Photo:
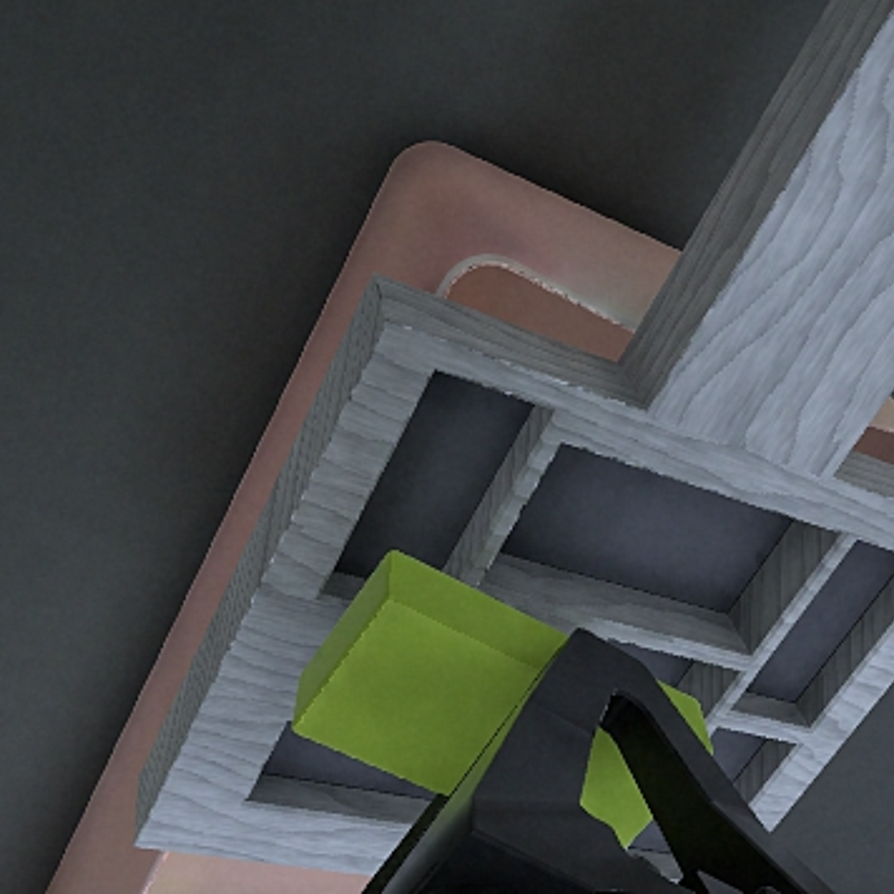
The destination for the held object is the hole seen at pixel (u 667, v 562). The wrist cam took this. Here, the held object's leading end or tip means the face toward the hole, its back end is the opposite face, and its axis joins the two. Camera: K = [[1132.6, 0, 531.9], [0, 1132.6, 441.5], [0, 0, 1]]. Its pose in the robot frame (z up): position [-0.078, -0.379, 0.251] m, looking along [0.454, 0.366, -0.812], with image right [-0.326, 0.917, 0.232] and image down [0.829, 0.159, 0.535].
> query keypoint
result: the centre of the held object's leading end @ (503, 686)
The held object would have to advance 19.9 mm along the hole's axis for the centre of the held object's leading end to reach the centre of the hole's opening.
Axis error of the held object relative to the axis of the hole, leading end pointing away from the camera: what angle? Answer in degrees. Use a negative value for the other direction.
7
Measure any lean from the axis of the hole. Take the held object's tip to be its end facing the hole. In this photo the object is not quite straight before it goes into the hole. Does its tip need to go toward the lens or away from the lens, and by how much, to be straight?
Toward the lens, 7°
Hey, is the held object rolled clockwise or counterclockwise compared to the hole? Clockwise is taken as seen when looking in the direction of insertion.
Clockwise
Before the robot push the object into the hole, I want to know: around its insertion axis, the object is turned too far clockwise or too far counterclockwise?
Too far clockwise
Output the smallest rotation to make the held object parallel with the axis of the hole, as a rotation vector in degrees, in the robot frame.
[-10, 1, 0]
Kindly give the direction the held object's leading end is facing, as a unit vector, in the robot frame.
[0.02, 0.18, -0.98]
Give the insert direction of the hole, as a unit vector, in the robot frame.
[0.00, 0.00, -1.00]
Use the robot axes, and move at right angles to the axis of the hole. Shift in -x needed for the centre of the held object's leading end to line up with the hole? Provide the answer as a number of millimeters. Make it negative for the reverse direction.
14.5
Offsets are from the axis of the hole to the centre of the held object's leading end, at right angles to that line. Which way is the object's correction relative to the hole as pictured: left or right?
Right
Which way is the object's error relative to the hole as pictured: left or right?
Left
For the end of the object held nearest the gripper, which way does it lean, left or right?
left
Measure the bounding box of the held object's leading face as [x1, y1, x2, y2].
[297, 543, 701, 808]
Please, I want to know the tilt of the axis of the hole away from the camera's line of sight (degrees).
44 degrees
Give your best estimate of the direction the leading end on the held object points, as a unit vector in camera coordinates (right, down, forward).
[-0.07, -0.48, 0.87]
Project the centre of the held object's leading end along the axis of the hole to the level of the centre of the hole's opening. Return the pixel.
(479, 605)
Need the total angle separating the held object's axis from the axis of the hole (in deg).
10 degrees
